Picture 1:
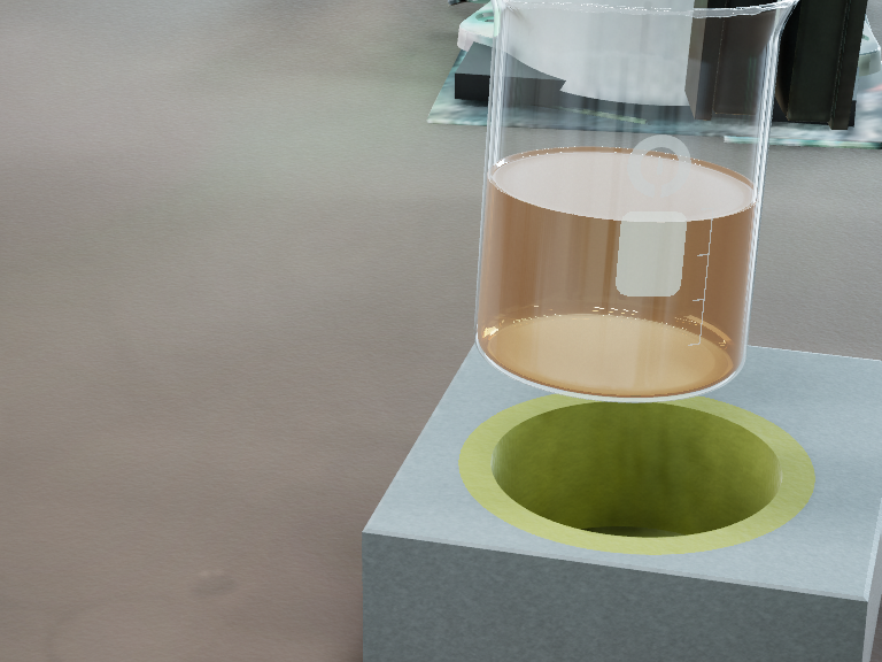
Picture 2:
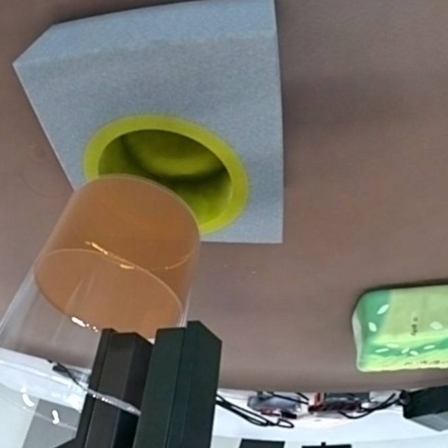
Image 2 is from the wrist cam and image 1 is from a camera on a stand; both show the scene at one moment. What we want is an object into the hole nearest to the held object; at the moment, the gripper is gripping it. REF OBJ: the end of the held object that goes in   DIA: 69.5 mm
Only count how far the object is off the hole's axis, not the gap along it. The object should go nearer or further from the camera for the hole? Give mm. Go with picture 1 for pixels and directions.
Nearer, 2.3 mm.
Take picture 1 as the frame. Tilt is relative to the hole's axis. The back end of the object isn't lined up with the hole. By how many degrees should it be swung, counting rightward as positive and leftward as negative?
-2°
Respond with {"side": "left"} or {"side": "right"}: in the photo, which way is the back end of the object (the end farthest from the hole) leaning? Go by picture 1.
{"side": "right"}
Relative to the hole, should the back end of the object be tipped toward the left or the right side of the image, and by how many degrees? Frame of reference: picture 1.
Toward the left side, 2 degrees
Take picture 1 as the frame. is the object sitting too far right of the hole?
no
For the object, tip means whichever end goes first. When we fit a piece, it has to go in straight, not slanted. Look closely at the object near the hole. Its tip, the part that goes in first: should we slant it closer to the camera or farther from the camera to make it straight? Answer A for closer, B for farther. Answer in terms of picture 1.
B
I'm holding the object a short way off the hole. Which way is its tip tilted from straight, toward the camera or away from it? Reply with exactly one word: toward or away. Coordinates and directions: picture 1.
toward
